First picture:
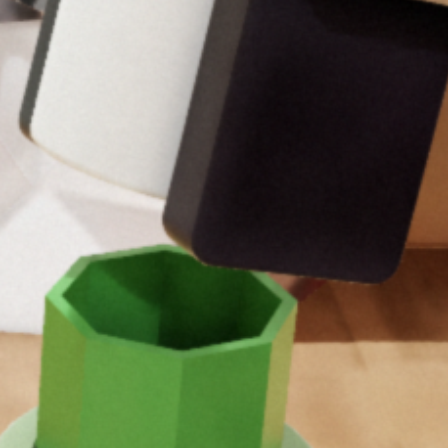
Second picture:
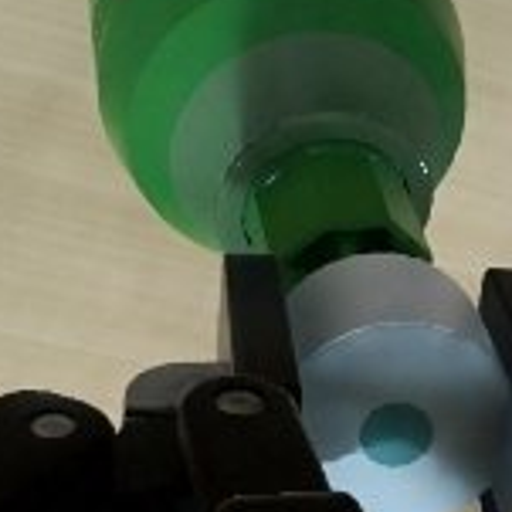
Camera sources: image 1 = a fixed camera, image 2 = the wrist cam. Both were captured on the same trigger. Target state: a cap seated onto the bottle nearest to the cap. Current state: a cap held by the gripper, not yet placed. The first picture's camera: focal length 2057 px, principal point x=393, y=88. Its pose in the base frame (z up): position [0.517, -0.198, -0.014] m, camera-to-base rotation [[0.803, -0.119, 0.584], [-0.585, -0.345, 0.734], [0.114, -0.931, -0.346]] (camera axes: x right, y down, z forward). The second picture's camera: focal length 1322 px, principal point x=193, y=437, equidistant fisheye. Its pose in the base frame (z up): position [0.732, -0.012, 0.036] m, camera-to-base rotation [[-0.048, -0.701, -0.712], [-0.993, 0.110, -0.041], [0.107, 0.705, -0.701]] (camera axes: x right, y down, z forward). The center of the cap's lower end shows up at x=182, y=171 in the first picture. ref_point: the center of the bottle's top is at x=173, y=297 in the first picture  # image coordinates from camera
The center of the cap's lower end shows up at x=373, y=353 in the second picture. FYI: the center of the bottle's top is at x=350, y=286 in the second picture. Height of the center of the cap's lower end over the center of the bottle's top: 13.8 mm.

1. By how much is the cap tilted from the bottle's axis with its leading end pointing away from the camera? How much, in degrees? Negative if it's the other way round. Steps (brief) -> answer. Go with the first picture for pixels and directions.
If it were straight, the cap would be seen about 67° from end-on
It's seen about 78° from end-on
Its rear end leans 78 - 67 = 11° away from the camera, so its leading end points towards the camera
So: -11

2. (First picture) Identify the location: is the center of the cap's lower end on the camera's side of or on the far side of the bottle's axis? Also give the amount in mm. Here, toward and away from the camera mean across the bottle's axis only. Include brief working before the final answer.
The first picture: leading end at x=182, y=171, bottle at x=173, y=297
The second picture: leading end at x=373, y=353, bottle at x=350, y=286
Let g be the gap along the axis, d the offset away from the first picture's camera, and s the offset to the right in the first picture
s ≈ -0.1 mm
In the first picture it looks 12.1 mm out along the axis: 0.89 g + 0.45 d = 12.1
In the second picture it looks 9.4 mm out along the axis: 0.65 g - 0.56 d - 0.51 s = 9.4
Solving: g = 13.9 mm, d = -0.6 mm
So: 0.6 mm to the camera's side
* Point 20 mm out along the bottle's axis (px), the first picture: x=189, y=109
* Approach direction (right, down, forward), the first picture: [-0.11, 0.93, 0.35]
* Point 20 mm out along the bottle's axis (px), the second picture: x=380, y=383
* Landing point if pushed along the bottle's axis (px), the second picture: x=353, y=288
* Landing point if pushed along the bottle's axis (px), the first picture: x=171, y=300

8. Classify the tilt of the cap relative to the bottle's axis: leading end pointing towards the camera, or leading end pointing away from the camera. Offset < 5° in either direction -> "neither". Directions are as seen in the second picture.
Away
